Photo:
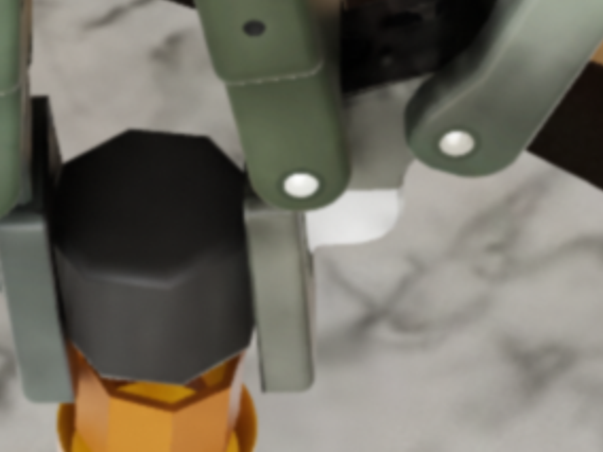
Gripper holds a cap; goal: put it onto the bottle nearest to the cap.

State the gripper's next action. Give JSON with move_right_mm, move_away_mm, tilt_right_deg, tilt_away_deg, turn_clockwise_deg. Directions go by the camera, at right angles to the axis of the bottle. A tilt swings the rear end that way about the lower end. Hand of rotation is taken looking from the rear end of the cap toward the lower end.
{"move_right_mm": 0.4, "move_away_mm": -0.3, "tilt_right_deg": 7, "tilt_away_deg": -4, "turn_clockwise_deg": 0}
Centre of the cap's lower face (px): (162, 312)
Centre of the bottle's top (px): (163, 342)
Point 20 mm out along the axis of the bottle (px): (169, 250)
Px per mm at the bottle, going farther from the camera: 6.3
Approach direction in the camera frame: [-0.07, 0.56, 0.83]
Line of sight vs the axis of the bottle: 35°
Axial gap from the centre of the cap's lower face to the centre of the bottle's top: 6 mm
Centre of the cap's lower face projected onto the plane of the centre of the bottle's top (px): (160, 340)
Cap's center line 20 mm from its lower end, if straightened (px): (169, 217)
